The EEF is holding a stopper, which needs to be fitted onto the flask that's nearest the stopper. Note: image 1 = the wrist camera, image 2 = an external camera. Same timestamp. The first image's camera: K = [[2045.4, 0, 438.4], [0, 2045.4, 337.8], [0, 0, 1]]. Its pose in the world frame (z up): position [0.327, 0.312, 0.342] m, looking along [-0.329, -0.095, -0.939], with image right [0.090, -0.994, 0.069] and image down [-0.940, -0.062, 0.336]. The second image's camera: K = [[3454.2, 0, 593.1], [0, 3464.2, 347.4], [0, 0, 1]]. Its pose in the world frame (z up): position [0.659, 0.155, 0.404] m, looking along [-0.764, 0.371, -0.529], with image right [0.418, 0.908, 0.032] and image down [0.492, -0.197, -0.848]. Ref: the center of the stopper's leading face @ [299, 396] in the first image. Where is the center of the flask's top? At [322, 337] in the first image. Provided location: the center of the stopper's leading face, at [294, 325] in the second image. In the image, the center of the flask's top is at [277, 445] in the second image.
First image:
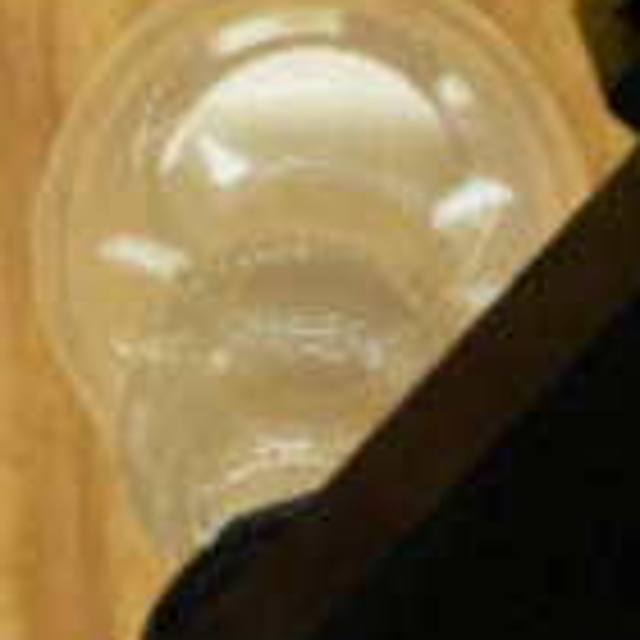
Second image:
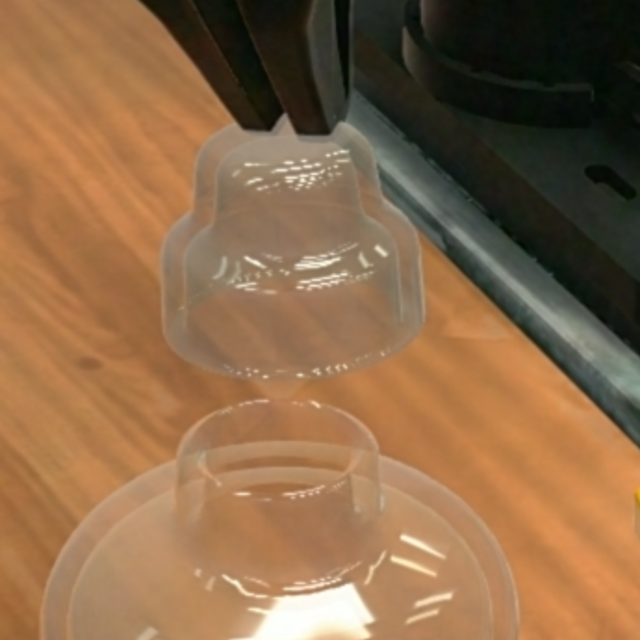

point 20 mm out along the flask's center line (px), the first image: [324, 398]
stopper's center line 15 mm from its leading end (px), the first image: [298, 464]
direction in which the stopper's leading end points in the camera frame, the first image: [-0.06, -0.44, 0.90]
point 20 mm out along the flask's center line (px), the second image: [275, 333]
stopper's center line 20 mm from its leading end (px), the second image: [287, 202]
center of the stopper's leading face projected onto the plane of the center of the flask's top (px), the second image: [296, 443]
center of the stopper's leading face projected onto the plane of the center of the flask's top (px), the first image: [298, 332]
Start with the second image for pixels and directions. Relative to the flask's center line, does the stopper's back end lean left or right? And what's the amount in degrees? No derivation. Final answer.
left, 2°
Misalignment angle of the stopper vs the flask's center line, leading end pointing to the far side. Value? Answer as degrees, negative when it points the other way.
-6
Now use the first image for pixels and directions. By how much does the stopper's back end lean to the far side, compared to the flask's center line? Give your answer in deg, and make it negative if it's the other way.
+7
